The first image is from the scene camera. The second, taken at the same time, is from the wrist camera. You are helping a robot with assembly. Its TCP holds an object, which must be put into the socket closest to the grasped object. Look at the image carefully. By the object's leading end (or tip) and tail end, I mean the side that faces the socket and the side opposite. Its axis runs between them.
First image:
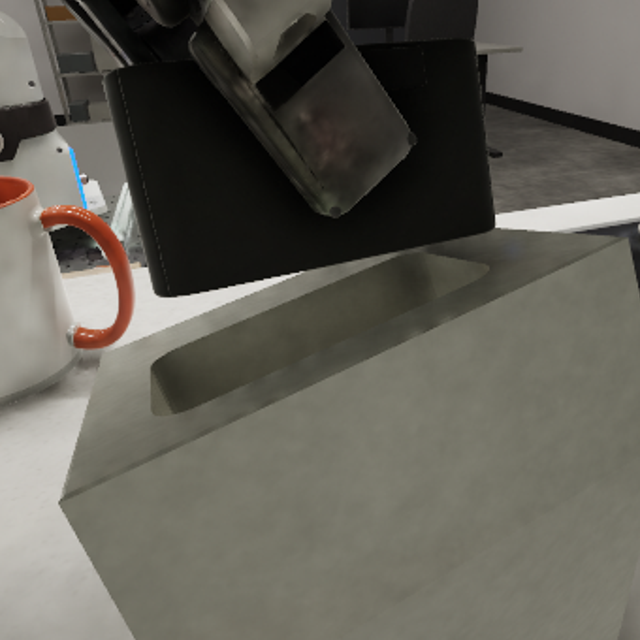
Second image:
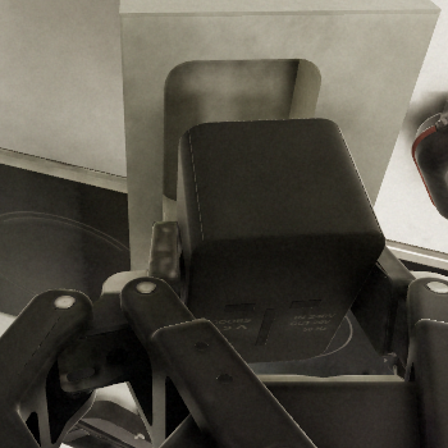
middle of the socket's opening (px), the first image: (312, 317)
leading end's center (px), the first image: (319, 254)
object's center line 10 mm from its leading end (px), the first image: (312, 212)
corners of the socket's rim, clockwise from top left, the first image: (149, 359), (410, 250), (505, 267), (151, 427)
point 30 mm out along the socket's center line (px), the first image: (265, 194)
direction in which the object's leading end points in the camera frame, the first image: [0.16, 0.97, 0.21]
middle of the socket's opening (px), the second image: (234, 162)
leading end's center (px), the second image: (246, 202)
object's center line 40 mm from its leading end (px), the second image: (270, 311)
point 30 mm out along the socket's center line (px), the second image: (249, 221)
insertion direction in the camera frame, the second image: [-0.04, -0.62, 0.78]
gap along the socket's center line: 0.013 m
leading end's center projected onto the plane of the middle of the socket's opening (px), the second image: (240, 179)
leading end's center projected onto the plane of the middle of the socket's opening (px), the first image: (337, 302)
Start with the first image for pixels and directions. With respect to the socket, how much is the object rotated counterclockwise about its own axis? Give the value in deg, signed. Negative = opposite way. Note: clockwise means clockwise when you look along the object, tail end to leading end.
1
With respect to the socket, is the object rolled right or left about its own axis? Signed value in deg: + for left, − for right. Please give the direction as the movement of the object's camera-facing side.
-1
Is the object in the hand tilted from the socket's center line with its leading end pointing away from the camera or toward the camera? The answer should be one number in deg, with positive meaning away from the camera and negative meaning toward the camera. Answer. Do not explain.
-3
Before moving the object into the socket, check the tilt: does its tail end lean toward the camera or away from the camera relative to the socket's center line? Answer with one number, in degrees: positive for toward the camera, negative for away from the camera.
-3
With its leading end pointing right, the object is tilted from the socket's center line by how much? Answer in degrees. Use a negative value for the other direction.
-10
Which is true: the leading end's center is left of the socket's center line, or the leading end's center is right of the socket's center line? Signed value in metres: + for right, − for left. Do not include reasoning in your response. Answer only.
0.007
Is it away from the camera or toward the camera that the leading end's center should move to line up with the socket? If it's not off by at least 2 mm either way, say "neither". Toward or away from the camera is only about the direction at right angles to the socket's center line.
toward
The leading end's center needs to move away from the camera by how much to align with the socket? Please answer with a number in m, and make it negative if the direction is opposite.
-0.005
